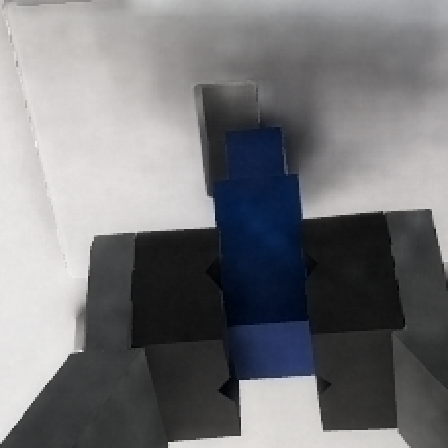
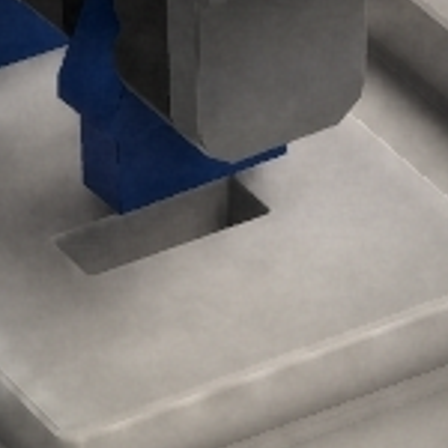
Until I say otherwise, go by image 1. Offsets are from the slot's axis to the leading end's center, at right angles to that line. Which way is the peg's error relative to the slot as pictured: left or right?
Right
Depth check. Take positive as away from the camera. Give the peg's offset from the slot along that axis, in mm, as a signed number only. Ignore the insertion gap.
+4.5
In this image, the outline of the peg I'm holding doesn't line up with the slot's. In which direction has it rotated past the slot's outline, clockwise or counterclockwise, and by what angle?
Counterclockwise, 2°.
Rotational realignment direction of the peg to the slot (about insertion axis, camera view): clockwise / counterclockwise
clockwise
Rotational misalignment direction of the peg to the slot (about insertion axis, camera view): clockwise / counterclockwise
counterclockwise
